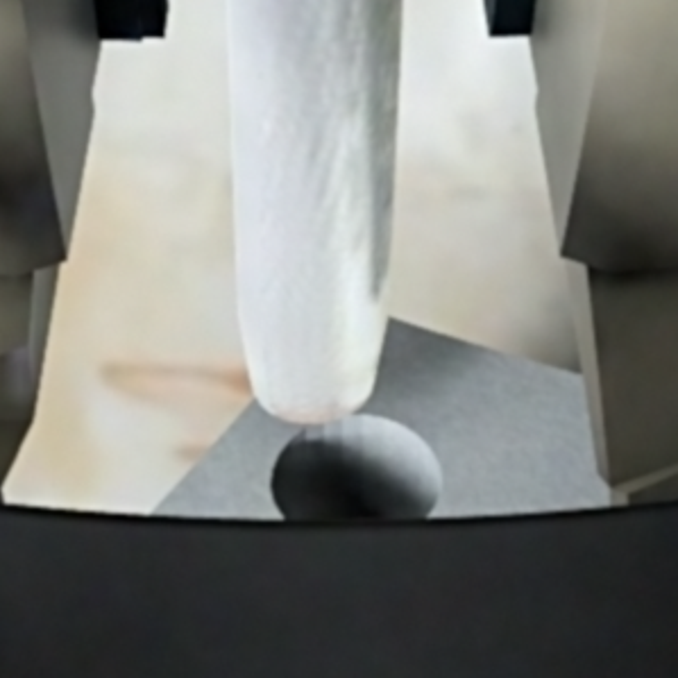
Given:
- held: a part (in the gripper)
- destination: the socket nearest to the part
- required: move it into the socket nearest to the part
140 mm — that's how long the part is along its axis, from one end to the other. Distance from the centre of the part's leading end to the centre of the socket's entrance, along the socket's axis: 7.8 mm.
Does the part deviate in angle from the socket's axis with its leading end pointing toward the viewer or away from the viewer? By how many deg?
Away, 1 deg

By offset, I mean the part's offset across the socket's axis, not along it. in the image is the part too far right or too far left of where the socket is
too far left

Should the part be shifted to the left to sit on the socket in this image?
No
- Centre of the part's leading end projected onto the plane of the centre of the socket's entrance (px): (311, 430)
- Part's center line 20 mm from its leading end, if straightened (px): (307, 248)
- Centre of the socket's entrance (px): (354, 476)

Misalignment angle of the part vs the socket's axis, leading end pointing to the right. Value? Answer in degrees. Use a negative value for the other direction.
-1

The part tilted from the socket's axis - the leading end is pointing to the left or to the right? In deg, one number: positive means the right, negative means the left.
-1
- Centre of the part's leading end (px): (310, 384)
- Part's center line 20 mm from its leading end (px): (311, 249)

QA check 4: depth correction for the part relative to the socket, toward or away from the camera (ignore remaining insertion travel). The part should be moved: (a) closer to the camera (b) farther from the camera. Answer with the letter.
a

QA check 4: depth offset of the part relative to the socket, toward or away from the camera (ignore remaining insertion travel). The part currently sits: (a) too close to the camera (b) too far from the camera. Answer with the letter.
b
